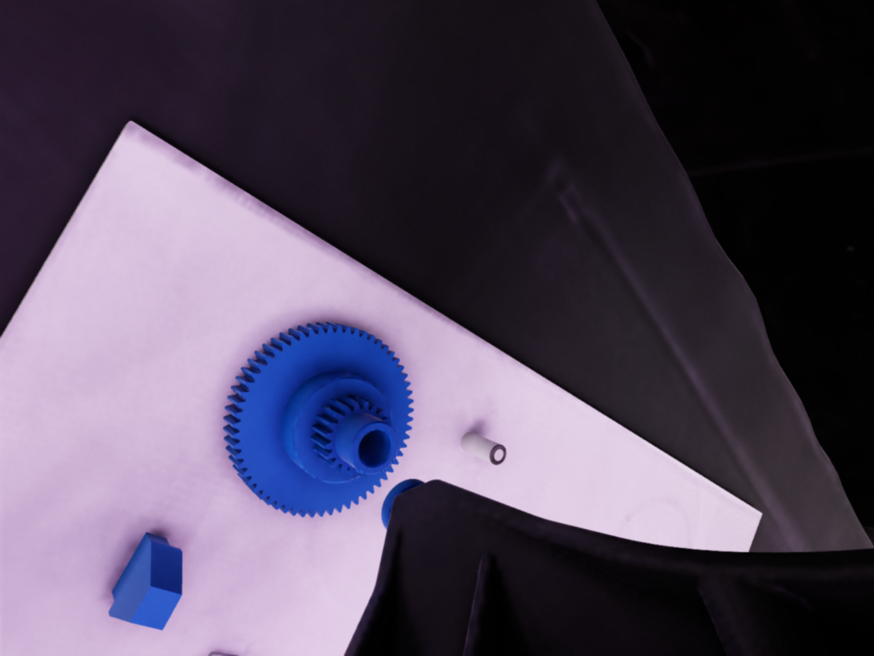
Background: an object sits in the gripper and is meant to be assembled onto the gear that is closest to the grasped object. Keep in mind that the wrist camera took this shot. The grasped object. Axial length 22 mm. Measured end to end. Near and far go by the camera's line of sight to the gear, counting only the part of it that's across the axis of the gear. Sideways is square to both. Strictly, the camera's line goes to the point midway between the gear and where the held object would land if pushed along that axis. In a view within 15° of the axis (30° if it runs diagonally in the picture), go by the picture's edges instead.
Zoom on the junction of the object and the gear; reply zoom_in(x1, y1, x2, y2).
zoom_in(300, 390, 480, 570)
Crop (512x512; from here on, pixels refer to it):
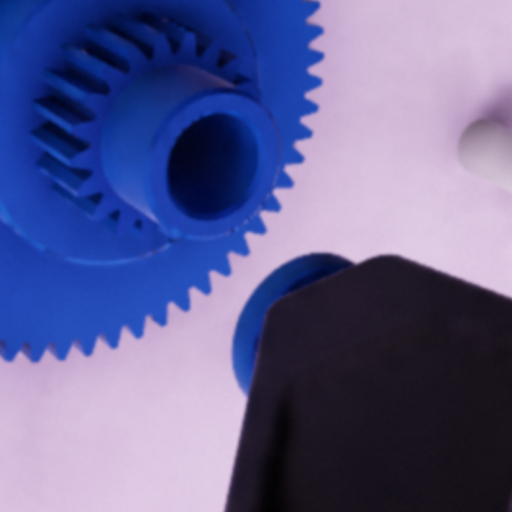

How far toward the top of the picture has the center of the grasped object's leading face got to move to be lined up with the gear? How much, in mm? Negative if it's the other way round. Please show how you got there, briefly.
Leading end at [303, 332], gear at [216, 165]
Gap along the axis ≈ 23.4 mm
Pushed straight on, it lands at [180, 247]
Its miss has a component of 88.8 px toward the bottom of the picture
Scale that way ≈ 10.55 px/mm
Offset = 88.8 / 10.55 = 8.4 mm
So: +8.4

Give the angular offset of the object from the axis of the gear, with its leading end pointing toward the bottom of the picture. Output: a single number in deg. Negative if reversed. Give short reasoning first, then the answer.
Leading end at [303, 332]
10 mm back along its center line: [364, 377]
If it were straight, that would be at [365, 375]
The difference has a component of 2.6 px toward the bottom of the picture
At about 12.64 px/mm, that's 2.6 / 12.64 = 0.2 mm
Its back end leans asin(0.2 / 10) = 1° that way, so its leading end points toward the top of the picture
So: -1

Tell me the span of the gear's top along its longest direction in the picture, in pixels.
160 px

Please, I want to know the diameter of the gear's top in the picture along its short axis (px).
130 px

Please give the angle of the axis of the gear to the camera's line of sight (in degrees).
33°

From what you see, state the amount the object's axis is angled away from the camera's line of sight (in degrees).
39°

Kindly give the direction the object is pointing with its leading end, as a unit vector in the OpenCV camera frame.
[-0.54, -0.14, 0.83]

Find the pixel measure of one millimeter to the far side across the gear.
8.6

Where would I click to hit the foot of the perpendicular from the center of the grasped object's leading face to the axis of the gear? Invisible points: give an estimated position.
[342, 239]

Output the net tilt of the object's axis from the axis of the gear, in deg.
1°
